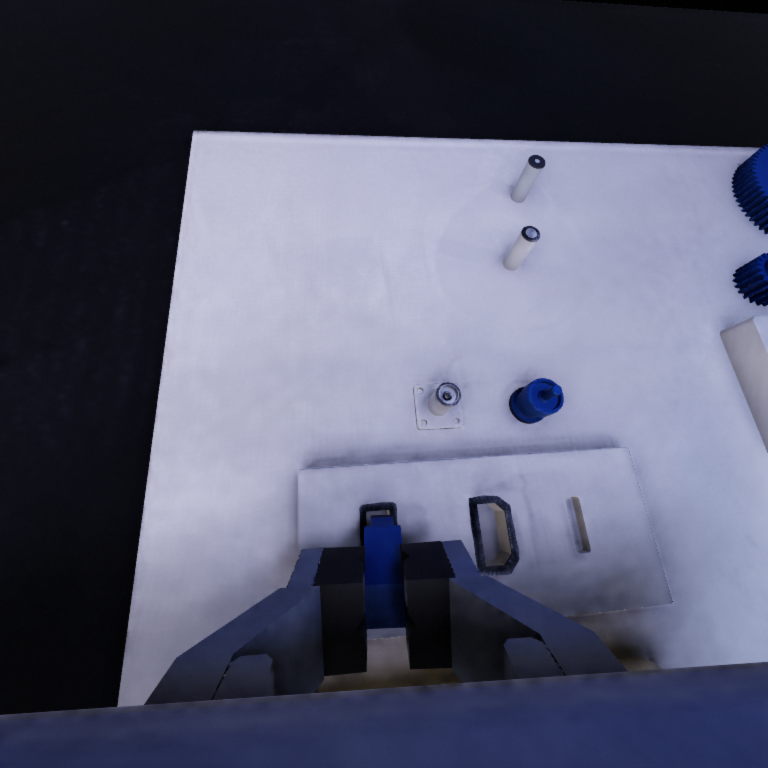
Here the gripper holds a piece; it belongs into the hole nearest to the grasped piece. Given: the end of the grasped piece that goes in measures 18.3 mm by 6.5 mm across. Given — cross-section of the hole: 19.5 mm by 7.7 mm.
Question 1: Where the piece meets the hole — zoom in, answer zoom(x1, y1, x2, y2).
zoom(290, 460, 460, 630)
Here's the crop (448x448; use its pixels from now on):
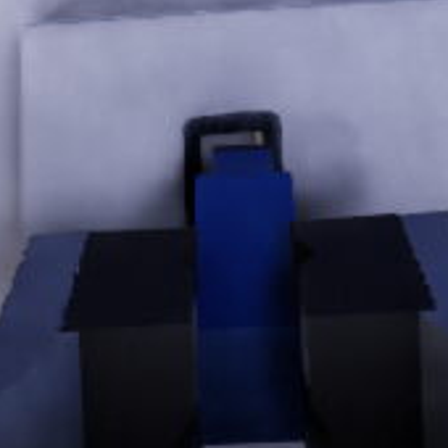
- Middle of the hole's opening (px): (237, 221)
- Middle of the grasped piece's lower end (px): (243, 227)
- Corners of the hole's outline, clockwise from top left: (199, 135), (263, 130), (276, 310), (209, 317)
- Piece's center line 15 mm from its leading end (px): (247, 305)
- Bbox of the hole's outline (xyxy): [199, 130, 276, 317]
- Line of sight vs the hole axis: 8°
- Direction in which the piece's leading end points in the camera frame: [-0.02, -0.02, 1.00]

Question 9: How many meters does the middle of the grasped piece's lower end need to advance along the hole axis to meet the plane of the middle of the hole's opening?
Can't tell exactly when looking along the axis: roughly 0.000 to 0.010 m. A side view would settle it.
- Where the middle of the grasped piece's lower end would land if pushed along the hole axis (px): (239, 219)

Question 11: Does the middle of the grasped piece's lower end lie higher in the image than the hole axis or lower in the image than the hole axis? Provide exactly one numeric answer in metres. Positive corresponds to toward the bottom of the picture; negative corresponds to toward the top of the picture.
0.000

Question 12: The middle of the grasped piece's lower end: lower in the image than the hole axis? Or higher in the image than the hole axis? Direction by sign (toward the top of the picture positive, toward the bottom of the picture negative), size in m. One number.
0.000

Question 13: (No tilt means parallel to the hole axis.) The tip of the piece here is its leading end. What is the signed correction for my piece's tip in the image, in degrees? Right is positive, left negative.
-3°

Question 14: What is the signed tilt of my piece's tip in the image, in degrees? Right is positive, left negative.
3°

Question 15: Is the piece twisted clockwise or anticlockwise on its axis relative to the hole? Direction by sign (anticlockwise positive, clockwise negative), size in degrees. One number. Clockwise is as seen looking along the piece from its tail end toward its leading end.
-2

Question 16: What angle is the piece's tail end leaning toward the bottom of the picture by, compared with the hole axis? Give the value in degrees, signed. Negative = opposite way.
19

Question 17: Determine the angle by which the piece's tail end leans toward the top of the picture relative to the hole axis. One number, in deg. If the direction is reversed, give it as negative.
-19
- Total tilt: 20°
